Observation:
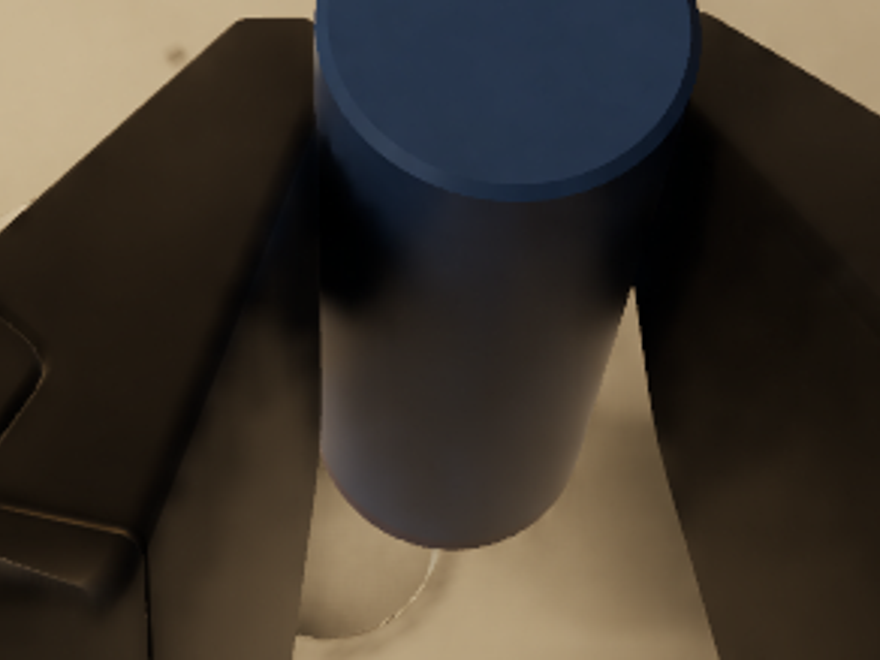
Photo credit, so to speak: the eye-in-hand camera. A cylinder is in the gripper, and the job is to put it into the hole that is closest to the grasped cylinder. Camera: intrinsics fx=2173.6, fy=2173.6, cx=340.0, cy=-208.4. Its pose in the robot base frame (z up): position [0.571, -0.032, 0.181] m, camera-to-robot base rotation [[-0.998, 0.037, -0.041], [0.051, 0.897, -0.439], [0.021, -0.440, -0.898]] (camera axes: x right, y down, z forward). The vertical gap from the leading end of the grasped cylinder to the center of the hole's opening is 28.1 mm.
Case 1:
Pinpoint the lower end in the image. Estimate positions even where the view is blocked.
[448, 416]
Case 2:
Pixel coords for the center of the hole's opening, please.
[325, 511]
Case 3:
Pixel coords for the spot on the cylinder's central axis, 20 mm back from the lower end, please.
[467, 287]
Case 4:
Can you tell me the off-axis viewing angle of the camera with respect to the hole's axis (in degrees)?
8
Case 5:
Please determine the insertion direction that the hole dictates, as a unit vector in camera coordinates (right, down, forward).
[-0.02, 0.44, 0.90]
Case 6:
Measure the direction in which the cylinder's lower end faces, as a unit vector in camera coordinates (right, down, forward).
[-0.01, 0.57, 0.82]
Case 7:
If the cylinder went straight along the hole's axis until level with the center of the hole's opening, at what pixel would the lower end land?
[422, 487]
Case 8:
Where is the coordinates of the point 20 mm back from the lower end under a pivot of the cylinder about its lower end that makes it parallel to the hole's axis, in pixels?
[473, 345]
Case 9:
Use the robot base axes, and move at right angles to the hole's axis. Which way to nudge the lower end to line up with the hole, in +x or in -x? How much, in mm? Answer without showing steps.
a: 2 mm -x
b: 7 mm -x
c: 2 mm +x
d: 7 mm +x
d
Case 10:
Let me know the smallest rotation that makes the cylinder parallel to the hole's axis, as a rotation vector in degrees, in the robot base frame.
[-9, 0, 0]
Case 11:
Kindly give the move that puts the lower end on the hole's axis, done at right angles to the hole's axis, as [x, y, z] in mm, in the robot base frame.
[7.0, 1.3, 0.0]
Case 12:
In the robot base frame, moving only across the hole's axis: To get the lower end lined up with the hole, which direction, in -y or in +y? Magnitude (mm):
1 mm +y
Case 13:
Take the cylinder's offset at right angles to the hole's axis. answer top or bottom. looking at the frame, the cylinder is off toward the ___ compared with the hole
top
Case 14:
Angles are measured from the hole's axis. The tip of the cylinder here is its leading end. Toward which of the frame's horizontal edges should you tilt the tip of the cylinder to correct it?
Toward the top edge
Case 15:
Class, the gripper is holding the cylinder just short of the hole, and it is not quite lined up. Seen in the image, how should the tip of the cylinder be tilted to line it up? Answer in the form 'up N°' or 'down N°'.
up 9°
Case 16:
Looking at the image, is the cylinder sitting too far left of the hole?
No
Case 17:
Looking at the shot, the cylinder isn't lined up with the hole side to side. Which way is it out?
Right
